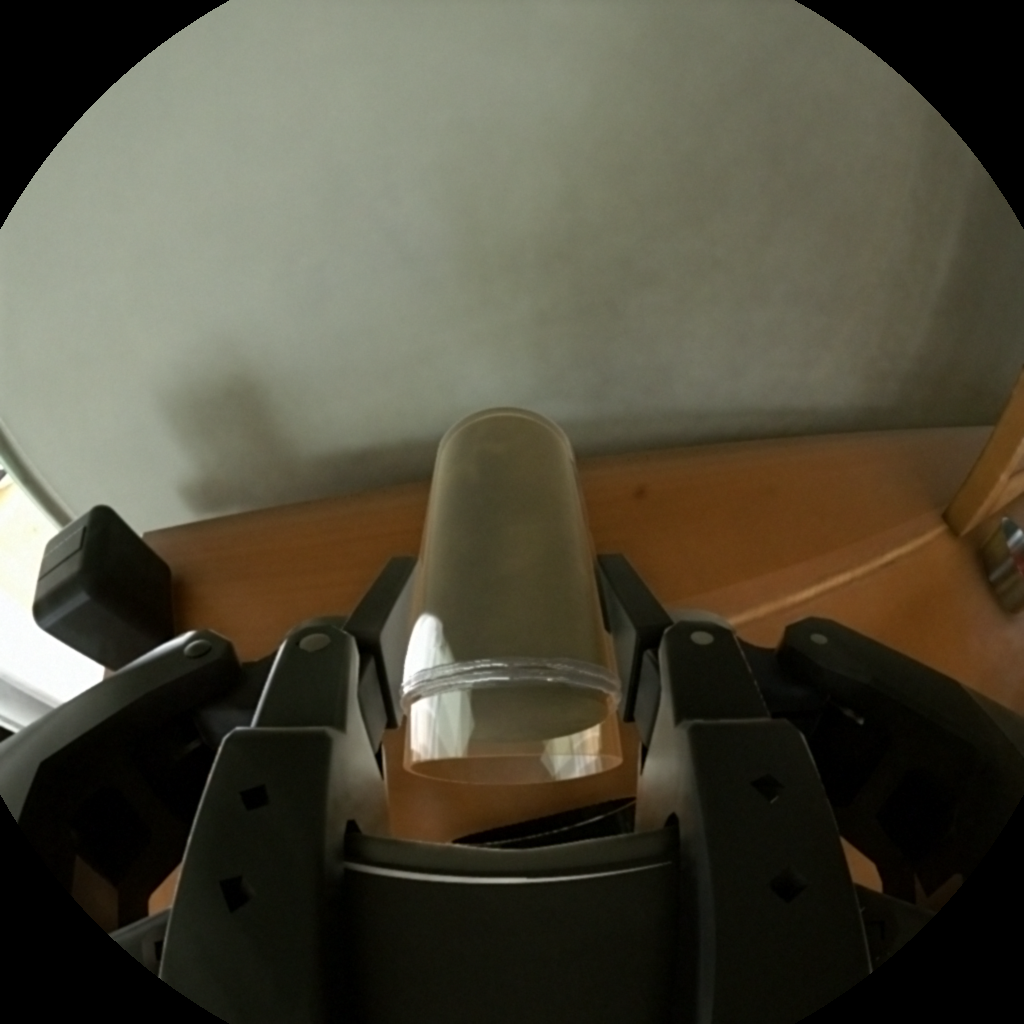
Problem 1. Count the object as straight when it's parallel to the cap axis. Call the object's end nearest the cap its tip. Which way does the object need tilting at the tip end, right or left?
Right
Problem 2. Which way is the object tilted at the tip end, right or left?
Left
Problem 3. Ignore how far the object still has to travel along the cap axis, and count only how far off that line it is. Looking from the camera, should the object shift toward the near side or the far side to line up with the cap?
Far side
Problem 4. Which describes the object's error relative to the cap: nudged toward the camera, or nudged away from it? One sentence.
It's nudged toward the camera.
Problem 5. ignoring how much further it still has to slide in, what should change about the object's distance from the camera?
make it farther
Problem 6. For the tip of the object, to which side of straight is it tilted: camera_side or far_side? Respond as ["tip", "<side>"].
["tip", "camera_side"]
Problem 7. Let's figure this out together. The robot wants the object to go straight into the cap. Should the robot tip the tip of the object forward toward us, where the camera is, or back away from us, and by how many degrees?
Back away from us, 6 degrees.
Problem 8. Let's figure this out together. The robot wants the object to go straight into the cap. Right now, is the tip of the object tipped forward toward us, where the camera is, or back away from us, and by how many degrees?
Forward toward us, 6 degrees.
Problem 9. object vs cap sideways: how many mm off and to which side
3.6 mm, left
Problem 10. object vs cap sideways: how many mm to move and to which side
3.6 mm, right
